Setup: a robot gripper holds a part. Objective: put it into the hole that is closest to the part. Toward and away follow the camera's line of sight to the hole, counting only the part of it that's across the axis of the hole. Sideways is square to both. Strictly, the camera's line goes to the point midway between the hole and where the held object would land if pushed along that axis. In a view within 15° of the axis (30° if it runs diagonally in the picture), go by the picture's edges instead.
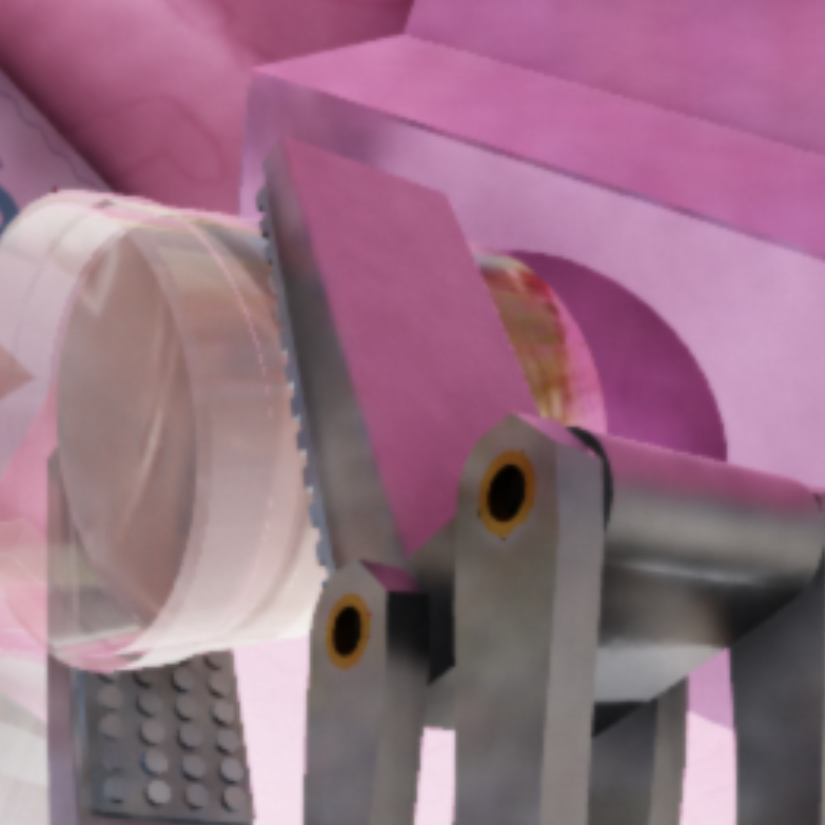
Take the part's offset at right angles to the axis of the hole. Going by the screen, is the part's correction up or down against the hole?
The correction is down on the screen.
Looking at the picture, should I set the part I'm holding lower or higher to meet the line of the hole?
lower
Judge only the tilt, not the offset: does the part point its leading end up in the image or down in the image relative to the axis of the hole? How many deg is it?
down, 22 degrees
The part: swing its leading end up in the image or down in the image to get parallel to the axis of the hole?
up
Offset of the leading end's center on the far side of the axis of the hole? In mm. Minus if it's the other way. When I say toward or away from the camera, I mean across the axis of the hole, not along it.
3.2
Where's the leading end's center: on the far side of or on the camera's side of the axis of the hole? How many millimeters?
far side, 3.2 mm
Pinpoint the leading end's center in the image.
[456, 421]
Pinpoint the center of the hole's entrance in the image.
[543, 427]
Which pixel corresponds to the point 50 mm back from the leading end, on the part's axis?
[156, 427]
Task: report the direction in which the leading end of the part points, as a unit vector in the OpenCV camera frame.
[0.76, 0.12, 0.63]
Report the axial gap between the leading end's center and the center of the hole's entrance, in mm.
11.5 mm
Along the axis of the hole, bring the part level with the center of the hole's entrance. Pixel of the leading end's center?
[496, 393]
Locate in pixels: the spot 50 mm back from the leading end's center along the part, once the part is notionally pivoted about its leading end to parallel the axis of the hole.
[222, 573]
